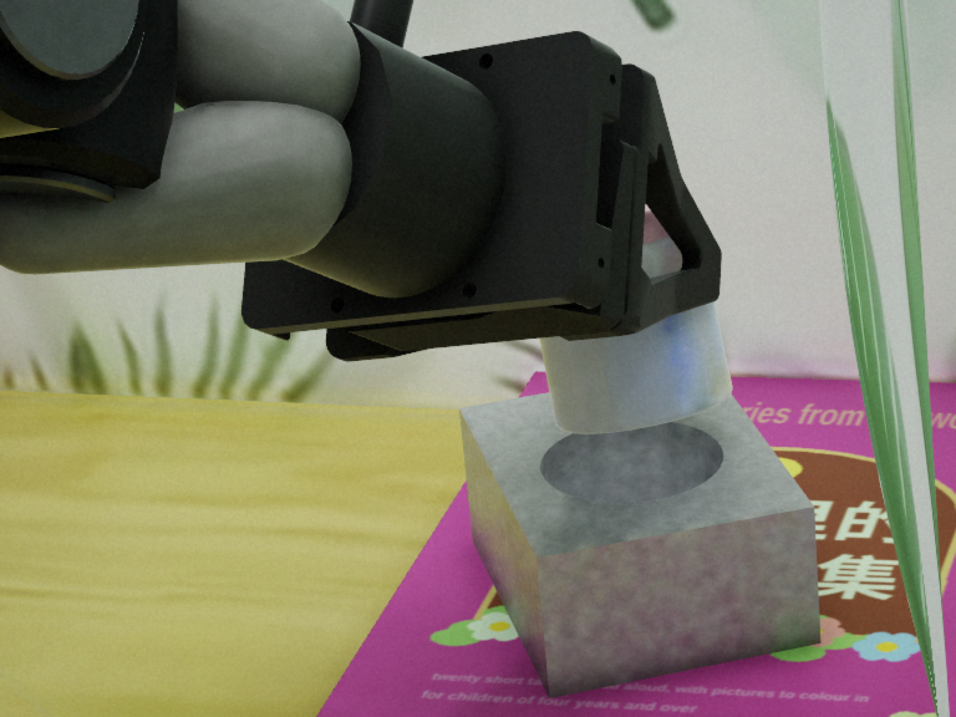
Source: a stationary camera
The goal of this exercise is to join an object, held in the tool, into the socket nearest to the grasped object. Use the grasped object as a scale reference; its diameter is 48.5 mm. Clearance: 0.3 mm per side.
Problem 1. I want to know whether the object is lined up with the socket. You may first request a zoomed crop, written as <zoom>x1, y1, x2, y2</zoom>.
<zoom>390, 230, 770, 610</zoom>
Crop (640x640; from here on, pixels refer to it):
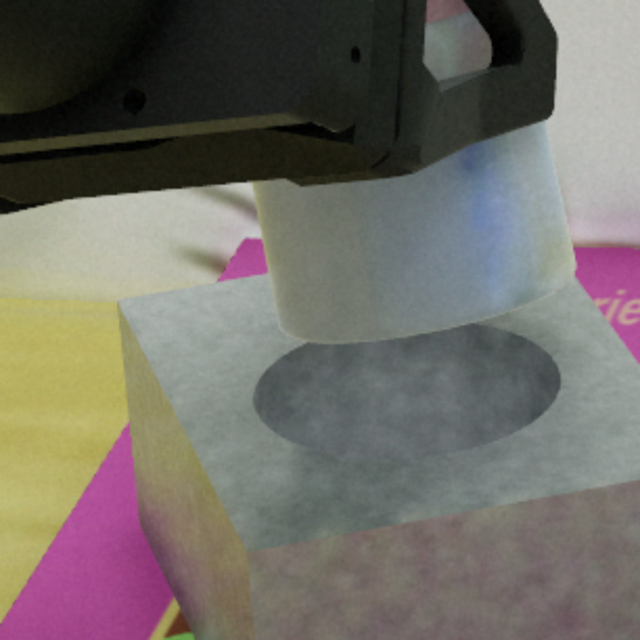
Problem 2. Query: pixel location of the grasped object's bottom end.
(428, 303)
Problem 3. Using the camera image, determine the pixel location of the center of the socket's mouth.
(406, 387)
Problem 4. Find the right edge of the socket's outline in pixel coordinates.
(561, 376)
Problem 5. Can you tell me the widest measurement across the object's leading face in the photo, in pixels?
301 px
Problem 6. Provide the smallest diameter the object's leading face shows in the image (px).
60 px
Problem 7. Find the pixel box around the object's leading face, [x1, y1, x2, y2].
[281, 262, 577, 345]
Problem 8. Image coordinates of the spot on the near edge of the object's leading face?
(426, 335)
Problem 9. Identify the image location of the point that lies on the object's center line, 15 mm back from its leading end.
(410, 213)
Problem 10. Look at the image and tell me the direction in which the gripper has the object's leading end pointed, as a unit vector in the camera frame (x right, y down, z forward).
[0.20, 0.96, 0.17]
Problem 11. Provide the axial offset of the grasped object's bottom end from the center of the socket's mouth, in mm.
11.7 mm
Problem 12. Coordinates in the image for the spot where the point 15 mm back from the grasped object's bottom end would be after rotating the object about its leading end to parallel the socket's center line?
(422, 218)
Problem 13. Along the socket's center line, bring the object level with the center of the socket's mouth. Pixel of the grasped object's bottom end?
(433, 369)
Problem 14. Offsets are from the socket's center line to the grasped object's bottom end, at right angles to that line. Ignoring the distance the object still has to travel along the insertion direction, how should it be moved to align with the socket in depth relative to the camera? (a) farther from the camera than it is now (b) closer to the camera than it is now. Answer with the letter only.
b
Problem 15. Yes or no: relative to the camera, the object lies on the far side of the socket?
Yes
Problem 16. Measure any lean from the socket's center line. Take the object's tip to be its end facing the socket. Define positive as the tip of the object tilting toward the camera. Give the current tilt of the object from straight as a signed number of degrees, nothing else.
14.1
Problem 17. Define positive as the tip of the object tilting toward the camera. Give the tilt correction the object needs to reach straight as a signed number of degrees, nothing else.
-14.1
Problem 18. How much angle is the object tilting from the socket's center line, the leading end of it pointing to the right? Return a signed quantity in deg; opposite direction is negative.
7.0
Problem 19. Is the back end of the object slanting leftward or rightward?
It slants leftward.
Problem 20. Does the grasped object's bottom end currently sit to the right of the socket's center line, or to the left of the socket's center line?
Right
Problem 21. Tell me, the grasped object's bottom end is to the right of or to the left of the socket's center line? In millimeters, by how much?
Right, 4.5 mm
